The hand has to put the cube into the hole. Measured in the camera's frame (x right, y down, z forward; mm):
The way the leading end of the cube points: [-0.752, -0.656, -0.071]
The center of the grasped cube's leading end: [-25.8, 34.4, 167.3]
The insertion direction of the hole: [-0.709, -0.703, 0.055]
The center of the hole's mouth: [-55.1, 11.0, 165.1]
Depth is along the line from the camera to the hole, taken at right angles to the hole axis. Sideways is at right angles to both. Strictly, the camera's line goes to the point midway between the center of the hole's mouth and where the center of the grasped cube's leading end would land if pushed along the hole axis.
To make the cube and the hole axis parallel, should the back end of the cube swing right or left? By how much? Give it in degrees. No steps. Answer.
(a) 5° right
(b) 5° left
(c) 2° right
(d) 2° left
b
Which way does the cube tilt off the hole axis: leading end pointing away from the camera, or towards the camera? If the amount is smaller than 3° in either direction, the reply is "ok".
Towards
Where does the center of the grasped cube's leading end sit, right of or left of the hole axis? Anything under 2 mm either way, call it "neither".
Right
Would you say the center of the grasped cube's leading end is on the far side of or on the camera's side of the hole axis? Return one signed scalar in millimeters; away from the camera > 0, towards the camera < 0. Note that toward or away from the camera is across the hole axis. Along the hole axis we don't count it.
3.0
